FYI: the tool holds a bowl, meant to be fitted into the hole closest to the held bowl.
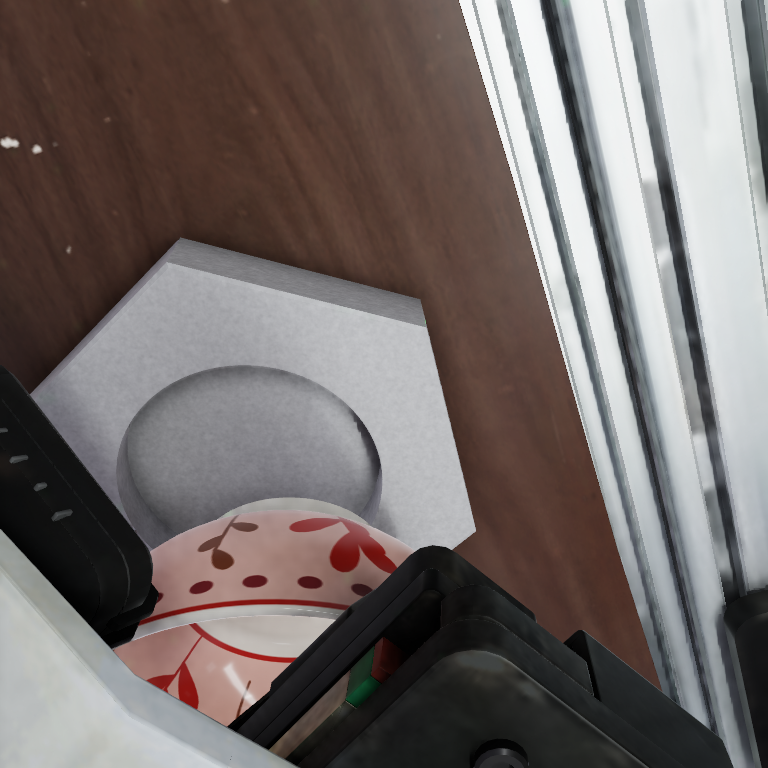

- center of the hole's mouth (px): [250, 484]
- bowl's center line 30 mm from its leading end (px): [287, 651]
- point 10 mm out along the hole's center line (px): [247, 503]
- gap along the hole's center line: 15.0 mm
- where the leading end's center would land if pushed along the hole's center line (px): [295, 530]
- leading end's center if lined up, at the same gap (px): [245, 513]
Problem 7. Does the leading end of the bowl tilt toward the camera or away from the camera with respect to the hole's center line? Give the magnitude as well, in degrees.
toward, 13 degrees
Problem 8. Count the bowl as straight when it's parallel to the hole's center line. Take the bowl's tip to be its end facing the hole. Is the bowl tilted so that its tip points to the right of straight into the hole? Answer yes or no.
no
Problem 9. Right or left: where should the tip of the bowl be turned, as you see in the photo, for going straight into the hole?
right
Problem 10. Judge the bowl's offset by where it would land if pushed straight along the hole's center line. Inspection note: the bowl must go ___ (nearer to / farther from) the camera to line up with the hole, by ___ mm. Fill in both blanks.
Nearer to, 15.4 mm
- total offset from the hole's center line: 21.6 mm
